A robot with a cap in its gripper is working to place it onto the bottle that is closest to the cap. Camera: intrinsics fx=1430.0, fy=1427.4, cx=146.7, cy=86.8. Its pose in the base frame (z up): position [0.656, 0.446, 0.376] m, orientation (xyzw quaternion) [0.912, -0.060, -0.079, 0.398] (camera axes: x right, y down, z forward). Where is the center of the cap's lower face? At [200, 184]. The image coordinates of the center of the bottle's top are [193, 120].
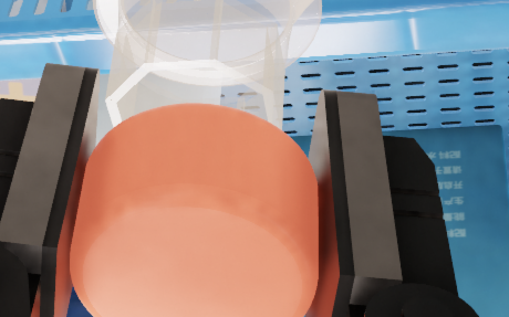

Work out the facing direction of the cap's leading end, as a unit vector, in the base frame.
[-0.02, -0.12, -0.99]

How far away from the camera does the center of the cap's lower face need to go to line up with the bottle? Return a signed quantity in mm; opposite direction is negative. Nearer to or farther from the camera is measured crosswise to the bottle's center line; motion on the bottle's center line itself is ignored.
+3.2

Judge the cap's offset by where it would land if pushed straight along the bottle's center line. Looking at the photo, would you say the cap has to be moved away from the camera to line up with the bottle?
Yes

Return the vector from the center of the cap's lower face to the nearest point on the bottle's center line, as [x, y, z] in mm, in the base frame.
[-2.3, -2.8, 0.0]

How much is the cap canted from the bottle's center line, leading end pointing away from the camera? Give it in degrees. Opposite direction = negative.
+6.9

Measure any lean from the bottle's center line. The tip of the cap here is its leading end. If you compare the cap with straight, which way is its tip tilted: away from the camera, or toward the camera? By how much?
Away from the camera, 6.9 degrees

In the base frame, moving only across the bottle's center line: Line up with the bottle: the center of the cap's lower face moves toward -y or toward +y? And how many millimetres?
2.8 mm -y

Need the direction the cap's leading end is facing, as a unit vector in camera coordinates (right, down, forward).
[0.09, -0.65, 0.76]

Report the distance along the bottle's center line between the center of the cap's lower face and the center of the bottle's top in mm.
13.4 mm

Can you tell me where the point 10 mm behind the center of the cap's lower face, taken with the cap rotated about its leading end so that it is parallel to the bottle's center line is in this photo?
[195, 248]

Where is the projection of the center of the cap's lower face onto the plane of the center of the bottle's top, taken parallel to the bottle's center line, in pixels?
[208, 105]
